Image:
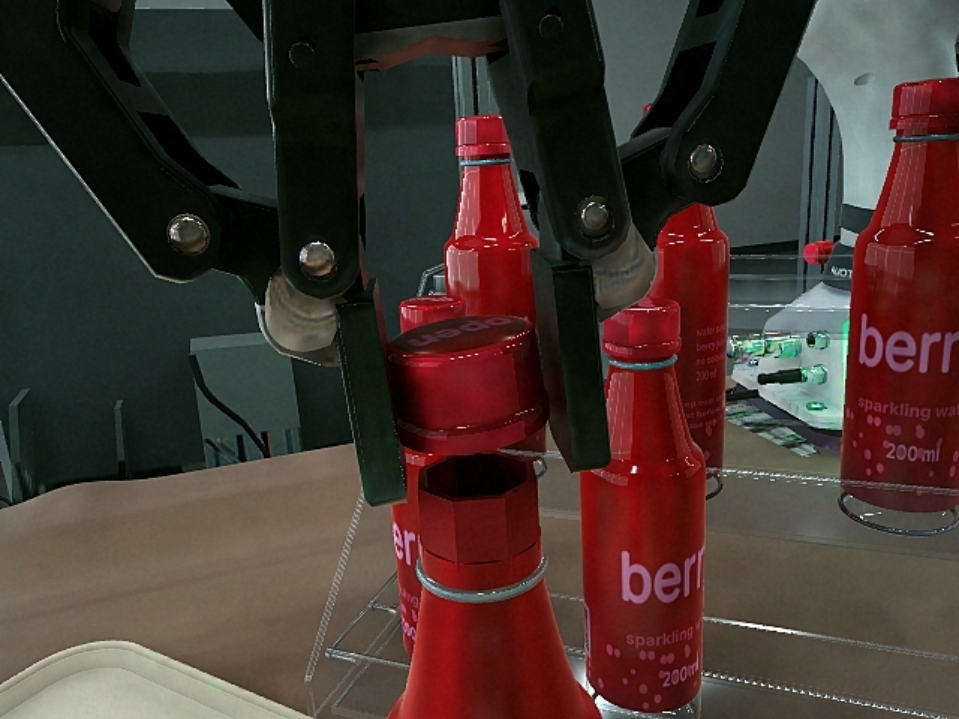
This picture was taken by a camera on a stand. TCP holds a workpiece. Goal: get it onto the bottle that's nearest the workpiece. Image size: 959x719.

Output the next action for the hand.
Tilt the workpiece's upper end 4.6 deg to the right, pivoting on its lower end. Then guide it straight on.
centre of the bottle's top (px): [476, 474]
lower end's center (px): [472, 421]
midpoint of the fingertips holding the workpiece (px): [478, 461]
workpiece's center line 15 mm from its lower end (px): [461, 345]
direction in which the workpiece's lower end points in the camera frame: [0.14, 0.95, 0.29]
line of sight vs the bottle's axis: 66.1 deg
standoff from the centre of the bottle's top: 11.0 mm
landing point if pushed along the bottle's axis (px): [476, 475]
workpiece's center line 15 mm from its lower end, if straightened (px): [467, 343]
